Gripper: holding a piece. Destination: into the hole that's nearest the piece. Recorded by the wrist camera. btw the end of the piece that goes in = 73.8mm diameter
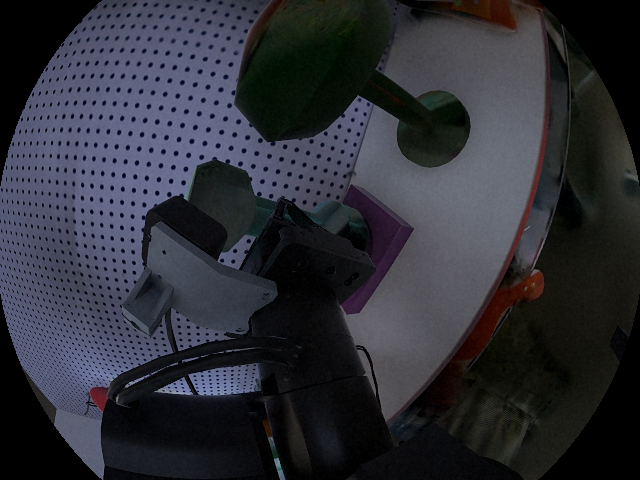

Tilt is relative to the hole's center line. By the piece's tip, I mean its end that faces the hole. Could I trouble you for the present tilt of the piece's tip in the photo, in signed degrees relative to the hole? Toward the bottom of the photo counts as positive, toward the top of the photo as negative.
+5°
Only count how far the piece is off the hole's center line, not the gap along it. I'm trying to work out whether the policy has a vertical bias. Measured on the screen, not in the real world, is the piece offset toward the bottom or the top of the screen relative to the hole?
Top
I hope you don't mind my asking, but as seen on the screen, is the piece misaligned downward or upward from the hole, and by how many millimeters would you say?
Upward, 6.4 mm
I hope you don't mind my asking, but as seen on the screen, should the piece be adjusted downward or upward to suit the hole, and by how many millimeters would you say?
Downward, 6.4 mm
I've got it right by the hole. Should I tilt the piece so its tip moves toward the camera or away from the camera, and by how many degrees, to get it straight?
Tip toward the camera, 9°
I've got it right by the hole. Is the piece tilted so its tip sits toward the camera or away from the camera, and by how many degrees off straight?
Tip away from the camera, 9°
